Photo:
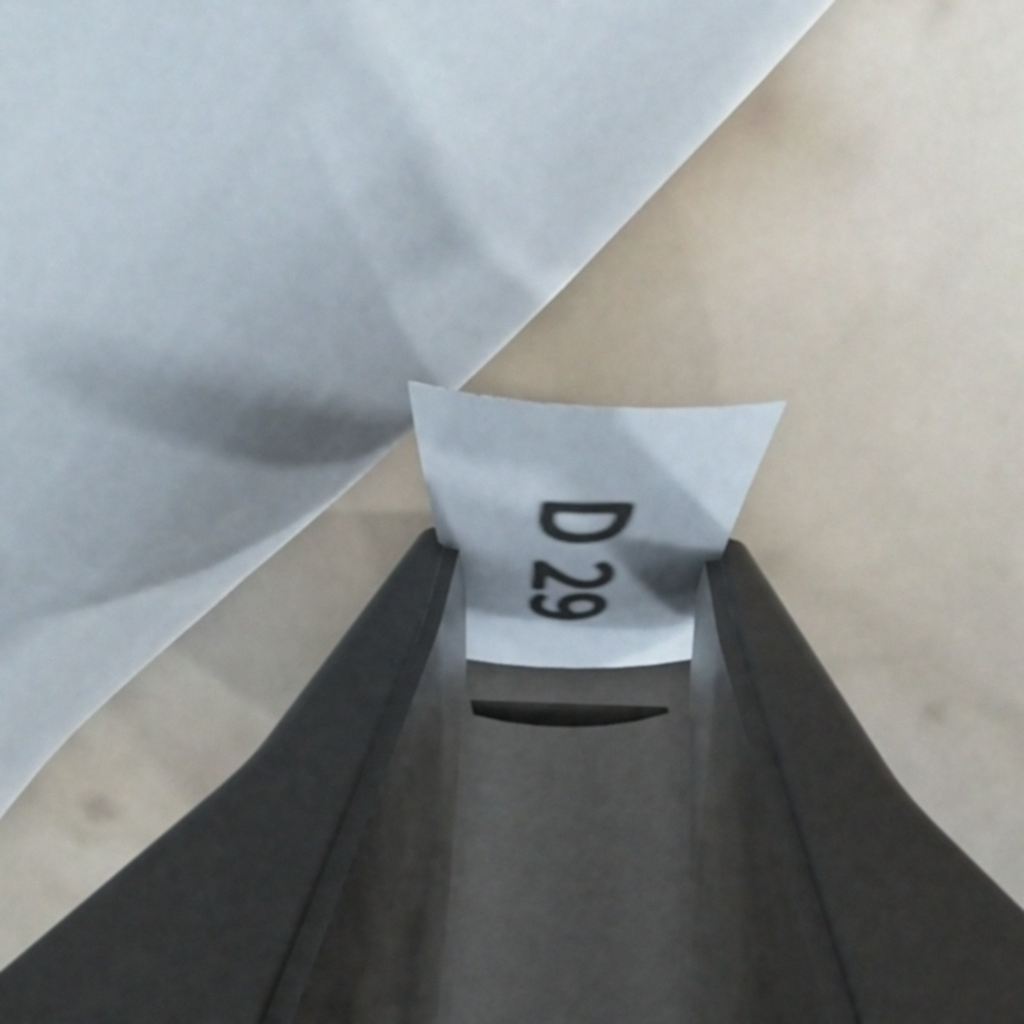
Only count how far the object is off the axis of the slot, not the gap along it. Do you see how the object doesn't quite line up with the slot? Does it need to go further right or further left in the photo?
It needs to go further left.
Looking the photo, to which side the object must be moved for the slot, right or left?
Left
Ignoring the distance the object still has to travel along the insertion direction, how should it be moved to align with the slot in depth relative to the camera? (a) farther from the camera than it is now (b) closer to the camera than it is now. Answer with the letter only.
a
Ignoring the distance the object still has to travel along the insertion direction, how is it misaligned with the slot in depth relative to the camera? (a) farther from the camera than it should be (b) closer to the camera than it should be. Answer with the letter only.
b
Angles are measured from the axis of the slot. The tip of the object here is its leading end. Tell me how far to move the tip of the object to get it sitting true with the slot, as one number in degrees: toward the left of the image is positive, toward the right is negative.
-4°
